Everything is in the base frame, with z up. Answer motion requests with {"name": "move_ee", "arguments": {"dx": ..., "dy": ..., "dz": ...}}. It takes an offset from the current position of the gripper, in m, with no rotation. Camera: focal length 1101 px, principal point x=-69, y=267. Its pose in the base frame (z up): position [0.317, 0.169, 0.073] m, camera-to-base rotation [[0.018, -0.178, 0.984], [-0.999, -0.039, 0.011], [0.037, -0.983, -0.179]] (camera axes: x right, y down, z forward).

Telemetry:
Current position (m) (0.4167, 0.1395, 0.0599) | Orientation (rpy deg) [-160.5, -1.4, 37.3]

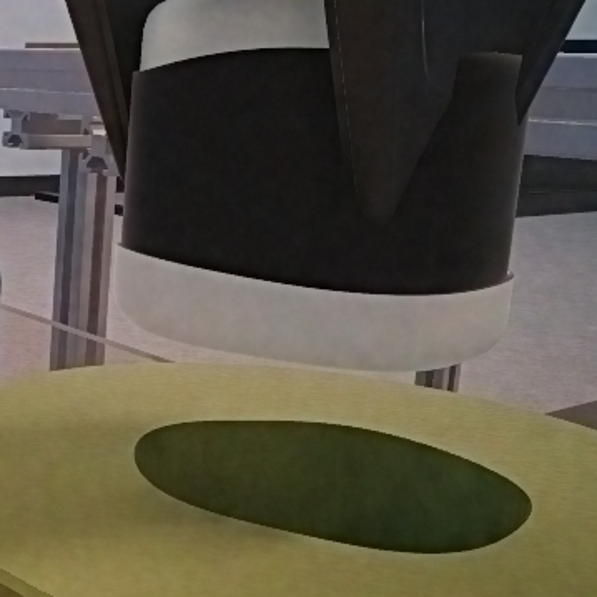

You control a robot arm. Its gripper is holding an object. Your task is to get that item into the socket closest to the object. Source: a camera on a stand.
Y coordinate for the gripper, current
0.1395 m
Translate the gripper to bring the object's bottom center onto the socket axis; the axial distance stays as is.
{"name": "move_ee", "arguments": {"dx": -0.0002, "dy": -0.0038, "dz": 0.0000}}
